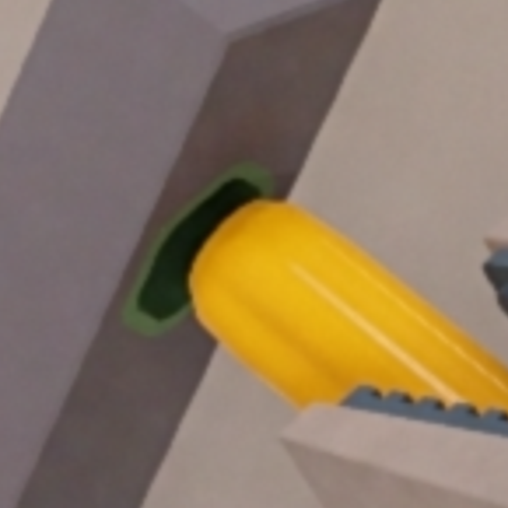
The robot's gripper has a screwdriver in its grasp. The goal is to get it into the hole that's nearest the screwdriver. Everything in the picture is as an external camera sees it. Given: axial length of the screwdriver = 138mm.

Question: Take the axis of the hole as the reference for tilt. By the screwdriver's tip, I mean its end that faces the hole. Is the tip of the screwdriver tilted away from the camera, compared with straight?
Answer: No

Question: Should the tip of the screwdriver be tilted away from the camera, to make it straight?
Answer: Yes

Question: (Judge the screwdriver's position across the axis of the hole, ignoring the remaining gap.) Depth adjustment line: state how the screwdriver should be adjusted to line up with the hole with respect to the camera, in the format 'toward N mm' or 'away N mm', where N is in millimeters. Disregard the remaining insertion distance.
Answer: away 3 mm

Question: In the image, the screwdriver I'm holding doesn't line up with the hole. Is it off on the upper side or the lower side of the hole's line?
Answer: upper

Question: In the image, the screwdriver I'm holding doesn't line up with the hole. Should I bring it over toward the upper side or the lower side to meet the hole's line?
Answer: lower
